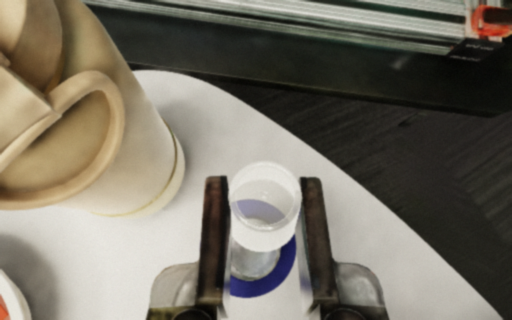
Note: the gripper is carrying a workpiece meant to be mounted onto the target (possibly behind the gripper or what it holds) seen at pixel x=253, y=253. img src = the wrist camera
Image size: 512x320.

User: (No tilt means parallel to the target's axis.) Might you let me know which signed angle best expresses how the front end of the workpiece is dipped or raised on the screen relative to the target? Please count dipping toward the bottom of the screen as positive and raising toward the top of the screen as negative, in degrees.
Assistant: +6°
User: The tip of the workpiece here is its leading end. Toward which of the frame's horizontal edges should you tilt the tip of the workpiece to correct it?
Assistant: Toward the top edge
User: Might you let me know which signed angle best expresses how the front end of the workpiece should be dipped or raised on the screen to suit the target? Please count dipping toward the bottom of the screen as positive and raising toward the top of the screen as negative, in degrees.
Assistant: -6°
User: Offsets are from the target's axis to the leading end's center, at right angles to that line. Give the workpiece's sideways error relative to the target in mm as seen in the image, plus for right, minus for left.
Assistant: +2.9 mm
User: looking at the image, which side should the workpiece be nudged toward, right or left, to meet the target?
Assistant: left
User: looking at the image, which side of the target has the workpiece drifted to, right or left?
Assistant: right
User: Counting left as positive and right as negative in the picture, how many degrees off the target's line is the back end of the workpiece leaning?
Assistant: 3°
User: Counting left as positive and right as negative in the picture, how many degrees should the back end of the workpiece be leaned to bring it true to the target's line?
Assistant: -3°
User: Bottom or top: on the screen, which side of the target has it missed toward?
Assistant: top
